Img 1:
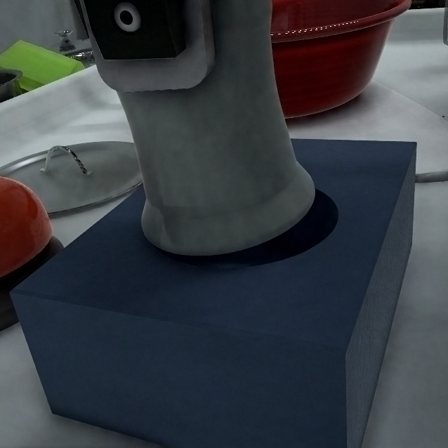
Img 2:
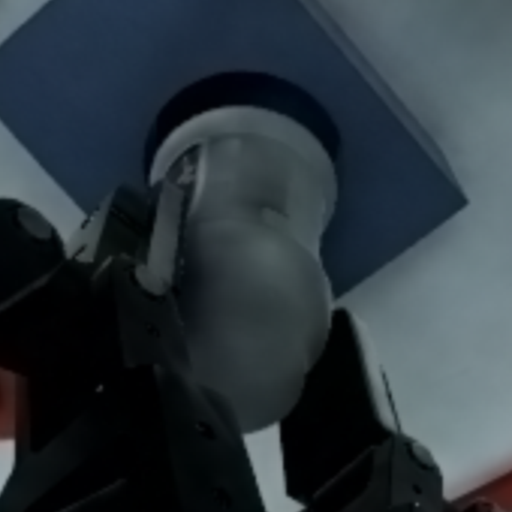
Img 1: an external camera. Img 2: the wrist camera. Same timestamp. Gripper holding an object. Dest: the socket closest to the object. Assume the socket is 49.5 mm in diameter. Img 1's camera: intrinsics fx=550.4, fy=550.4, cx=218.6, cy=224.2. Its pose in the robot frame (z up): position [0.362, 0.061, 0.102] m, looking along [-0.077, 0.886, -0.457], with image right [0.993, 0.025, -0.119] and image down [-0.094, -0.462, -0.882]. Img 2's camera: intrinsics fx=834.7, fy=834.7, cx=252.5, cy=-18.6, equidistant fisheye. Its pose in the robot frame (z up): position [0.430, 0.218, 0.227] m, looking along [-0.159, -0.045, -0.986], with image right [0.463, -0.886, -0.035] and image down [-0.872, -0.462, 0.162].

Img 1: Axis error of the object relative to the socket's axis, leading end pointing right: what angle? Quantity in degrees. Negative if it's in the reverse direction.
6
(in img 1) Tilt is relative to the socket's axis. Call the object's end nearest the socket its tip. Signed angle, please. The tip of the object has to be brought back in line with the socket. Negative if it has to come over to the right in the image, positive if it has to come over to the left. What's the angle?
6°
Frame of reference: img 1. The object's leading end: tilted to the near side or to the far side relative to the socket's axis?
far side
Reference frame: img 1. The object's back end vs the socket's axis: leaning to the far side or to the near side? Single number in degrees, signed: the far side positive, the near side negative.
-2
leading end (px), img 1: [228, 207]
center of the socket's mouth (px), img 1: [242, 217]
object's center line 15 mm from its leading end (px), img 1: [214, 154]
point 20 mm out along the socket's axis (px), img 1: [233, 144]
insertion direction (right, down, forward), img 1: [0.12, 0.88, 0.46]
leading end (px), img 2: [243, 188]
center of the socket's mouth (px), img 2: [243, 168]
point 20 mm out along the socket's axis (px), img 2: [239, 202]
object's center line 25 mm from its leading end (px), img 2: [236, 245]
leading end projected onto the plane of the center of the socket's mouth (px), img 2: [243, 182]
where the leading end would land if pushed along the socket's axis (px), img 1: [229, 221]
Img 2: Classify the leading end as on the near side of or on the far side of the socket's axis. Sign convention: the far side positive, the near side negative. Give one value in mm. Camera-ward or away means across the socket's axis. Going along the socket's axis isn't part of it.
3.6
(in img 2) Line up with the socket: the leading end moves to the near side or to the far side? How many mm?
3.6 mm to the near side
